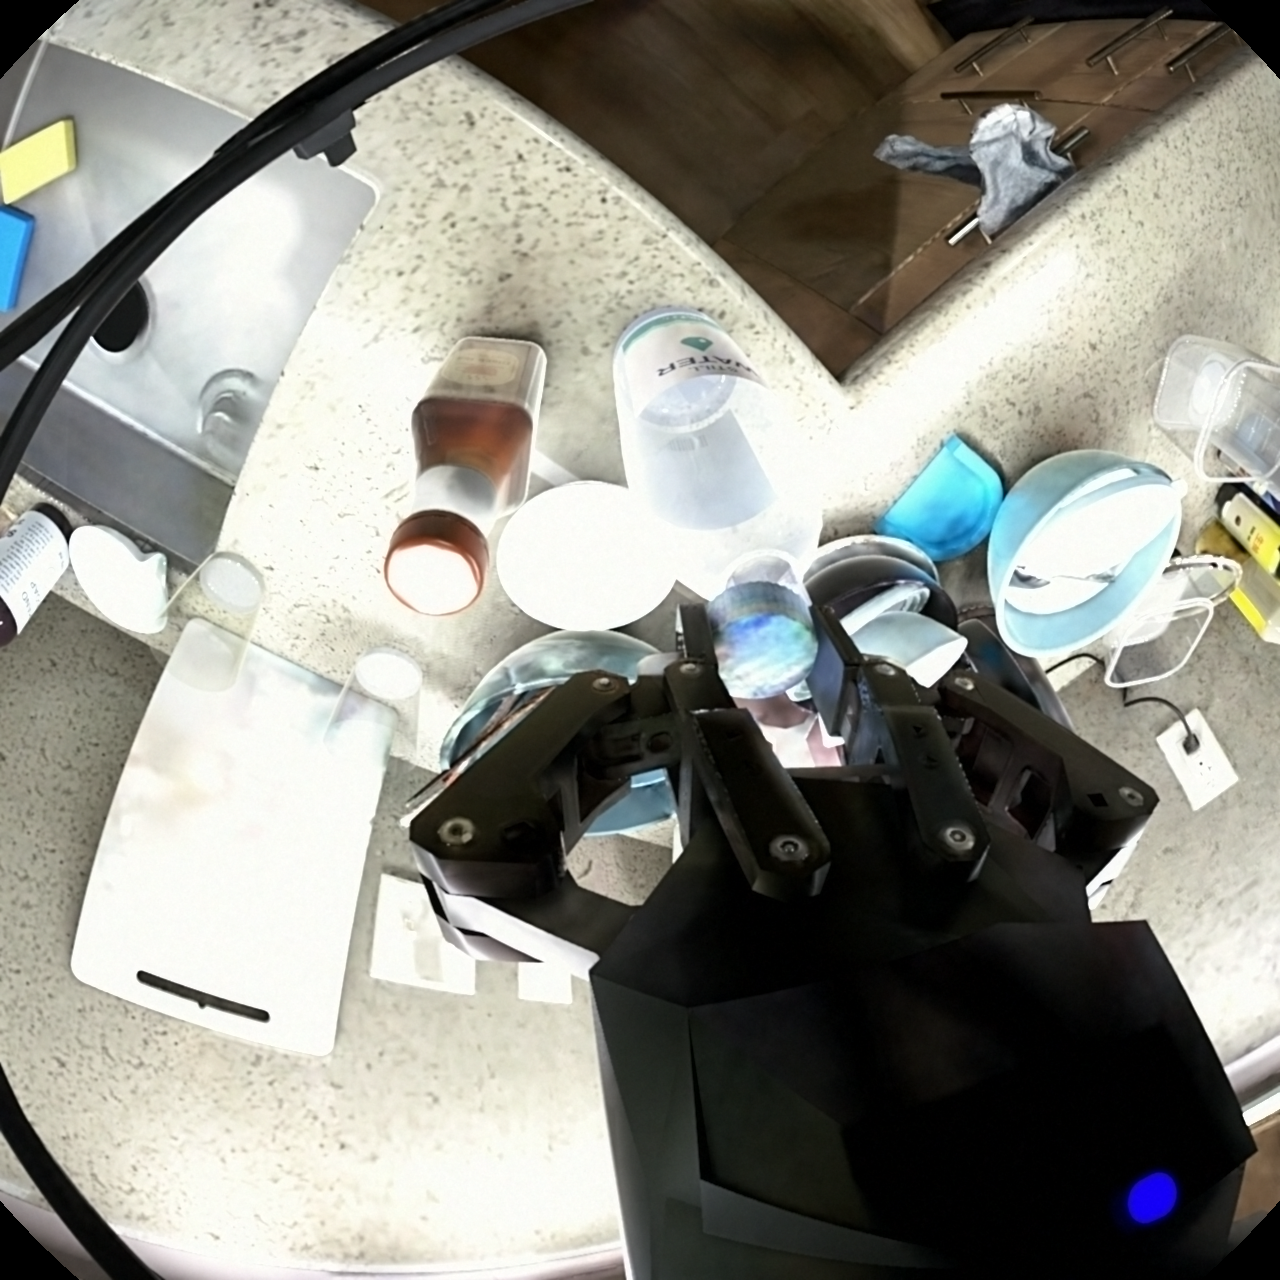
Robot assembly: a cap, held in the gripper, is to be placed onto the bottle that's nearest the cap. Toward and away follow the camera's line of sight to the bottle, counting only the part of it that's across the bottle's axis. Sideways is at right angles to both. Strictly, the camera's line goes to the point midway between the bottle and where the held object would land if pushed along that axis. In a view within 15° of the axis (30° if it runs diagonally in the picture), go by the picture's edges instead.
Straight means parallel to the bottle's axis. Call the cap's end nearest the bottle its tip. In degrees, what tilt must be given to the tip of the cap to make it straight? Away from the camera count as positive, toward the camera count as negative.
-5.8°
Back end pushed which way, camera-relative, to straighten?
Away from the camera.
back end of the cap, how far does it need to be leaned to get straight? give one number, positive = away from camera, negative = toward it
+5.8°
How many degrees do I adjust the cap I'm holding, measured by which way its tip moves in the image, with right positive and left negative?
-3.8°
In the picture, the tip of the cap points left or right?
right
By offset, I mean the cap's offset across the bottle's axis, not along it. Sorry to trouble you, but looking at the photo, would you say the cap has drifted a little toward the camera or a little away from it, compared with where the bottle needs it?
toward
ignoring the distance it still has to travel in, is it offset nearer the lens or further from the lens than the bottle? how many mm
nearer the lens, 14.4 mm
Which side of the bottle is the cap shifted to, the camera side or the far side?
The camera side, 14.4 mm.
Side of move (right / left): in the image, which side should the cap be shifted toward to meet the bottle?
Right
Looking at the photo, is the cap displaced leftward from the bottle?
Yes
